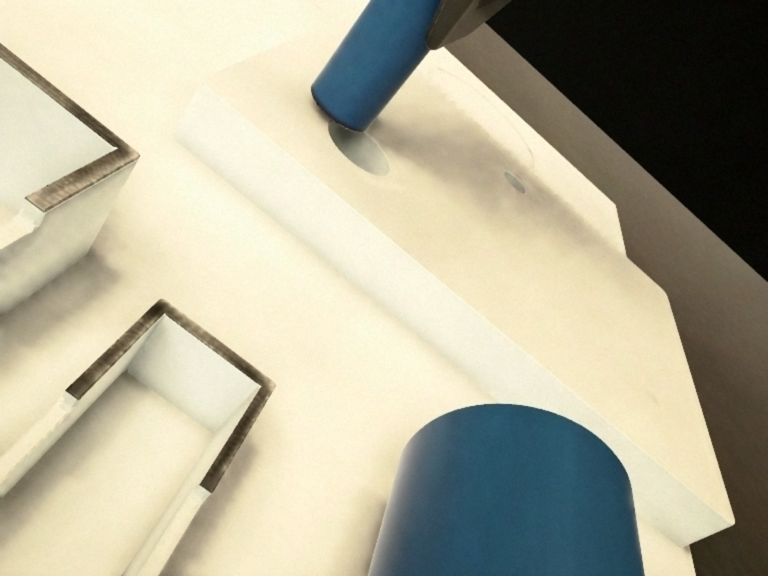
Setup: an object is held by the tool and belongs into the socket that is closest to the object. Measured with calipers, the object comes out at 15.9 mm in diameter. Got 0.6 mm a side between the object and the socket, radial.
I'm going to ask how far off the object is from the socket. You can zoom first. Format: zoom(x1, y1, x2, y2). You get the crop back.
zoom(220, 0, 500, 280)
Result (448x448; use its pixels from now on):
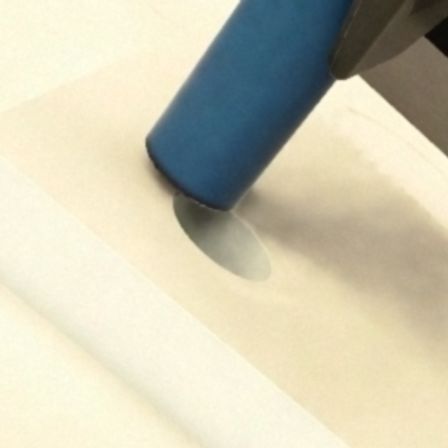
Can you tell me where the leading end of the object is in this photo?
(190, 173)
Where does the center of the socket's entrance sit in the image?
(224, 235)
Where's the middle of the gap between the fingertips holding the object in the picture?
(318, 11)
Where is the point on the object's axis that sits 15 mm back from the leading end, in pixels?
(252, 89)
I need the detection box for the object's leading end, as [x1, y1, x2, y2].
[143, 133, 235, 213]
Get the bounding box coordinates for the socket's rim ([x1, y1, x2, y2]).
[174, 192, 272, 280]
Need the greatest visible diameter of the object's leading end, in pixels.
114
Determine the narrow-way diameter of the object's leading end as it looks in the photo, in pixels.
44
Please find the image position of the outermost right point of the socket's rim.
(271, 274)
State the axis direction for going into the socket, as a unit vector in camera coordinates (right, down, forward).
[-0.60, 0.60, 0.53]
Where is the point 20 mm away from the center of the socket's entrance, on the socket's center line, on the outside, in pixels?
(312, 126)
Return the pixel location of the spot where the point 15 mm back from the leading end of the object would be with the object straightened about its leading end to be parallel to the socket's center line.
(253, 89)
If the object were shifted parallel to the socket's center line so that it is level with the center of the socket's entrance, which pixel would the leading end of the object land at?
(181, 184)
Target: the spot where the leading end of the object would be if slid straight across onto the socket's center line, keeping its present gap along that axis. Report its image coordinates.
(233, 224)
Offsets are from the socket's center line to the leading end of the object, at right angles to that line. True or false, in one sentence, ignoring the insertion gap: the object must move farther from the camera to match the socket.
False, it must not move farther from the camera.
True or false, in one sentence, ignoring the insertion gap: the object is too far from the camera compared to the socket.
True, it is too far from the camera.
